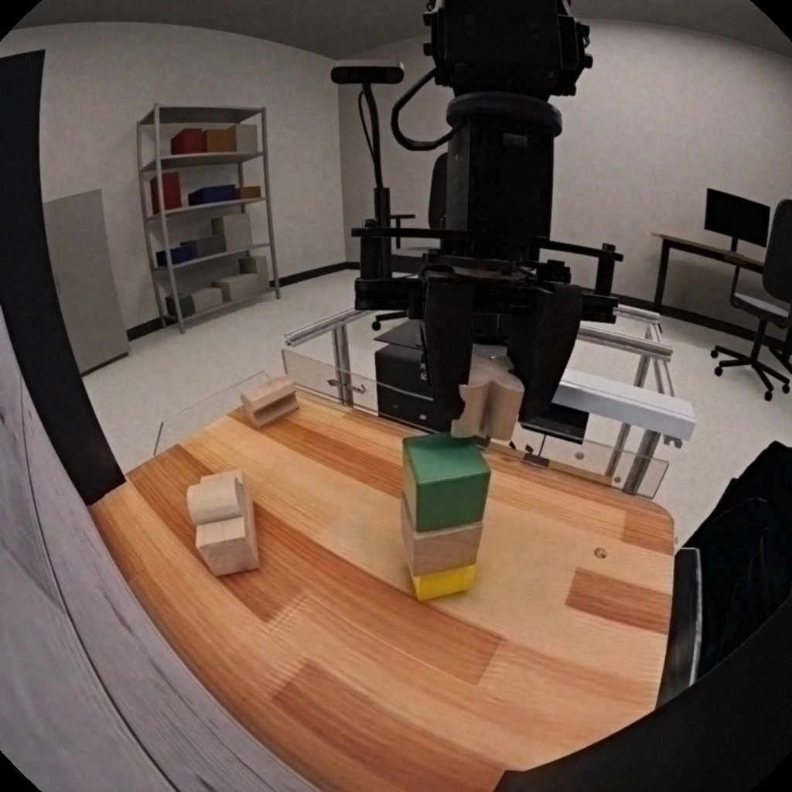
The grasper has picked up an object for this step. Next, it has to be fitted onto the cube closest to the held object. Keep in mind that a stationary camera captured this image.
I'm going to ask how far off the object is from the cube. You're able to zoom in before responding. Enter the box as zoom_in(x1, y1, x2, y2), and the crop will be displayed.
zoom_in(360, 330, 600, 570)
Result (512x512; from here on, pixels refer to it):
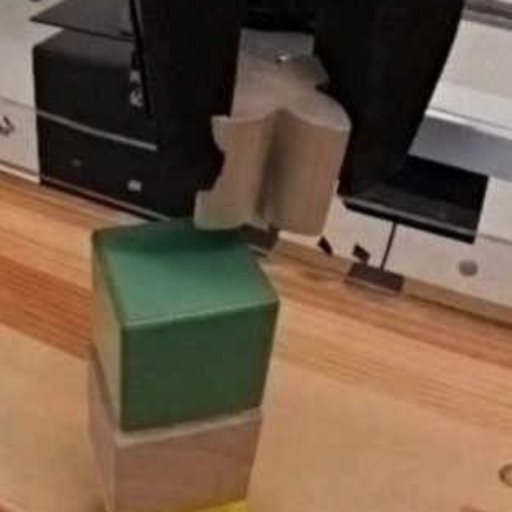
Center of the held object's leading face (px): (256, 192)
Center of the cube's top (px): (181, 262)
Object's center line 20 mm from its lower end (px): (272, 105)
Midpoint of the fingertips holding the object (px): (266, 162)
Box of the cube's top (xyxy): [89, 208, 284, 327]

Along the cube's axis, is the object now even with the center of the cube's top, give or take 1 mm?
No
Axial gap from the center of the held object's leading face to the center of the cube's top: 6.6 mm
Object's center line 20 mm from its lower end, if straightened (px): (265, 98)
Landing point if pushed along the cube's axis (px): (253, 220)

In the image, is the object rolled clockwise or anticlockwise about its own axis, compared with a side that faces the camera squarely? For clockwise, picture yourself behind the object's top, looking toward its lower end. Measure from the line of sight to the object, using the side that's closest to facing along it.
Anticlockwise

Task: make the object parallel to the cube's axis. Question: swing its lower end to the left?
No

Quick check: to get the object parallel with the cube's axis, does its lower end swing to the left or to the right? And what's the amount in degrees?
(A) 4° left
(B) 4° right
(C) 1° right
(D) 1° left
B

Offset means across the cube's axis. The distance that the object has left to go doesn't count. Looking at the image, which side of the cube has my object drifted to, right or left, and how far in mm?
Right, 12.9 mm

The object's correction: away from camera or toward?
Toward the camera.

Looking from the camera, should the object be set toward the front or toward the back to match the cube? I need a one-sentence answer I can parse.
It should be set toward the front.

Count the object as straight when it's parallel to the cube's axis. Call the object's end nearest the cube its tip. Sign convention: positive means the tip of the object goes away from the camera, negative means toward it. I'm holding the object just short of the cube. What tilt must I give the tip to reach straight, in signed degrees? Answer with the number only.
-7

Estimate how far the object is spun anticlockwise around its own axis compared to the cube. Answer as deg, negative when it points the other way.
-16

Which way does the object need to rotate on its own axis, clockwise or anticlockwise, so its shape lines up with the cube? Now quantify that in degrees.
Anticlockwise, 16°
